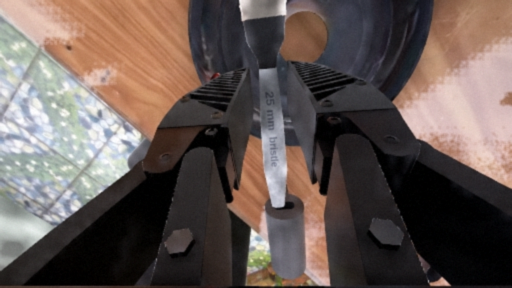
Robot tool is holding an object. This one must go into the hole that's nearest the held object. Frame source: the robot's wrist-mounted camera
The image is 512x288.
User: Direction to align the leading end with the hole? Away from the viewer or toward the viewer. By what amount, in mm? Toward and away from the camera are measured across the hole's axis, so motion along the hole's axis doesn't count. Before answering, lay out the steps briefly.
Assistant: Leading end at (278, 204), hole at (284, 205)
Gap along the axis ≈ 7.3 mm
Pushed straight in, it lands at (278, 212)
Its miss has a component of 6.5 px toward the viewer
Scale that way ≈ 0.91 px/mm
Offset = 6.5 / 0.91 = 7.1 mm
Final answer: 7.1 mm away
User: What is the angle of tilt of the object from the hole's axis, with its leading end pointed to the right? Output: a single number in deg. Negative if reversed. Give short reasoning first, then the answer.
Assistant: Leading end at (278, 204)
50 mm back along its center line: (273, 142)
If it were straight, that would be at (272, 141)
The difference has a component of 1.1 px to the right
At about 1.6 px/mm, that's 1.1 / 1.6 = 0.7 mm
Its tail end leans asin(0.7 / 50) = 1° that way, so its leading end points to the left
Final answer: -1
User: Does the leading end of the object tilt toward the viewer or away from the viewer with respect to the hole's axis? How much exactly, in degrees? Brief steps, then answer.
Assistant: Leading end at (278, 204)
50 mm back along its center line: (273, 142)
If it were straight, that would be at (272, 141)
The difference has a component of 1.0 px toward the viewer
At about 0.63 px/mm, that's 1.0 / 0.63 = 1.6 mm
Its tail end leans asin(1.6 / 50) = 2° that way, so its leading end points away from the viewer
Final answer: 2° away
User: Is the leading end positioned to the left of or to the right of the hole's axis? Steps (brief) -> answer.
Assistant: Leading end at (278, 204), hole at (284, 205)
Gap along the axis ≈ 7.3 mm
Pushed straight in, it lands at (278, 212)
Its miss has a component of 5.6 px to the left
Scale that way ≈ 1.33 px/mm
Offset = 5.6 / 1.33 = 4.2 mm
Final answer: Left
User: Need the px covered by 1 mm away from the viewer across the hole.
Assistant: 0.9
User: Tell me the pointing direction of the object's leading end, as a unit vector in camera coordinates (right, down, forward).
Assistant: [0.11, 0.90, 0.43]
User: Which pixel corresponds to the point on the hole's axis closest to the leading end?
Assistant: (283, 197)
